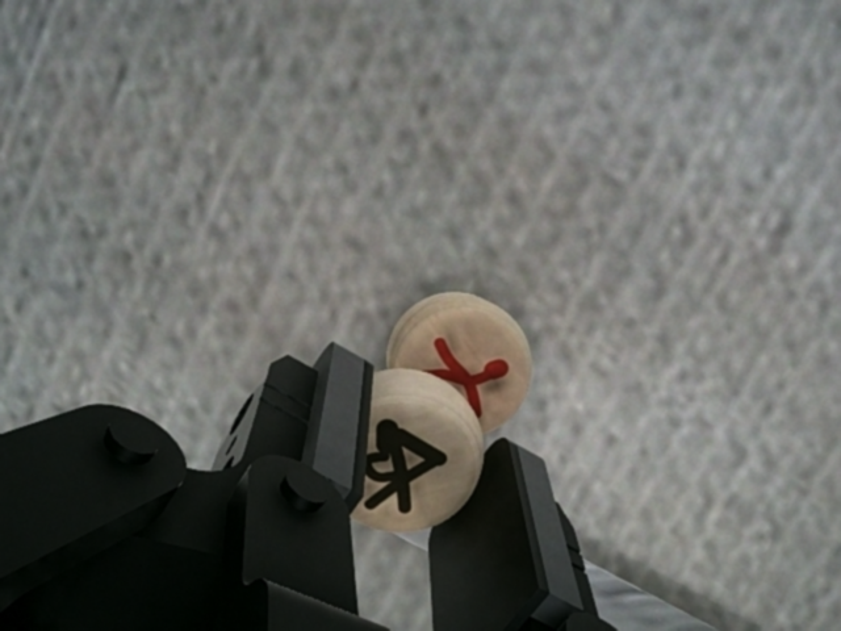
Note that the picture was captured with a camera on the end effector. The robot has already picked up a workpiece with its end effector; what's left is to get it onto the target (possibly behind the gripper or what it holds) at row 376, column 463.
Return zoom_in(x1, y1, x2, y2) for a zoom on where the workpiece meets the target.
zoom_in(190, 180, 610, 600)
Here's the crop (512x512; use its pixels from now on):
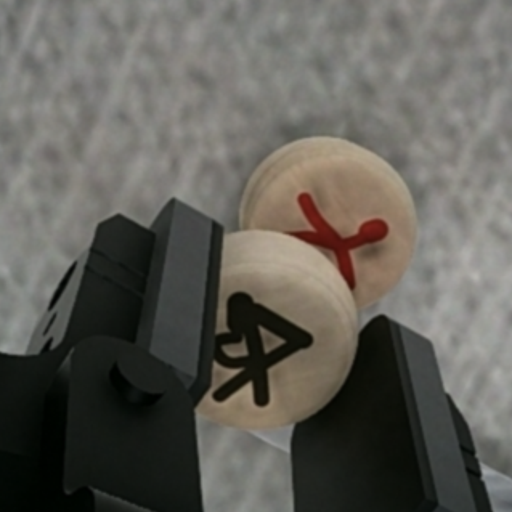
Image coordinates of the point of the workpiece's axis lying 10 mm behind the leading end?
(256, 349)
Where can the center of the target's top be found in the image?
(332, 239)
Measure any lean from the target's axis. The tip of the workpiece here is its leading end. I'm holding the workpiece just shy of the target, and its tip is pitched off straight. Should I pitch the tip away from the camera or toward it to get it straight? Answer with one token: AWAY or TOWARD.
AWAY
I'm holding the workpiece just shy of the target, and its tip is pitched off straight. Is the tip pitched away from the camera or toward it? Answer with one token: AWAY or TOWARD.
TOWARD
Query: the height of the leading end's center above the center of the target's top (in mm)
15.3
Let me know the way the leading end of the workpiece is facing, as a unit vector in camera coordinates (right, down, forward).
[-0.02, -0.40, 0.92]
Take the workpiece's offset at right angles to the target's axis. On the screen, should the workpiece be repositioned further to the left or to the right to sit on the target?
It should be repositioned further to the right.
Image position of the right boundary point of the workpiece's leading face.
(347, 295)
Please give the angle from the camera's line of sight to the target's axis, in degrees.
17
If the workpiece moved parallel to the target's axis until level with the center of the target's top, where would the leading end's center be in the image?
(254, 271)
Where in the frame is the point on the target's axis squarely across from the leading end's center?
(342, 272)
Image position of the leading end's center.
(256, 307)
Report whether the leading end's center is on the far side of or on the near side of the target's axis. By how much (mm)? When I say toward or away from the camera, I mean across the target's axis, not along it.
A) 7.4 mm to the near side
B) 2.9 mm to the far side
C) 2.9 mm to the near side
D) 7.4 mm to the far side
B
